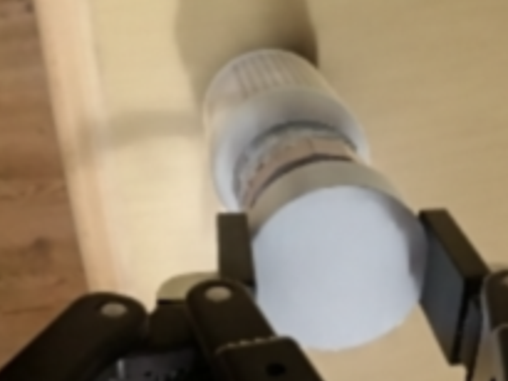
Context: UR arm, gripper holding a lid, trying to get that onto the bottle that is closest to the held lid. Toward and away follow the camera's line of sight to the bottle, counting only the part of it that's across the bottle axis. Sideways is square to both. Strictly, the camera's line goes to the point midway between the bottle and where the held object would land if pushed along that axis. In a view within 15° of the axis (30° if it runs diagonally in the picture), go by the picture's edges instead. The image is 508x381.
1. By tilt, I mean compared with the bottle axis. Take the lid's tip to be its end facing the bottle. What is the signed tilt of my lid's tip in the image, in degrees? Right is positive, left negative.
3°

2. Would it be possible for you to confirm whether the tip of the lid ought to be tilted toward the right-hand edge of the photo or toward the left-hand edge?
It ought to be tilted toward the left-hand edge.

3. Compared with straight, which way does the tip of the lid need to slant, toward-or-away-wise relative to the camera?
Toward the camera
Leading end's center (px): (329, 242)
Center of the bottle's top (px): (317, 218)
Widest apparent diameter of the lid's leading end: 175 px
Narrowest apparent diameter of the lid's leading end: 154 px
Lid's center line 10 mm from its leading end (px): (335, 260)
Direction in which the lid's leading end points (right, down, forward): [0.05, -0.22, 0.98]
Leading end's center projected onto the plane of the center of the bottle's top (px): (318, 218)
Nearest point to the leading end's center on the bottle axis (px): (328, 242)
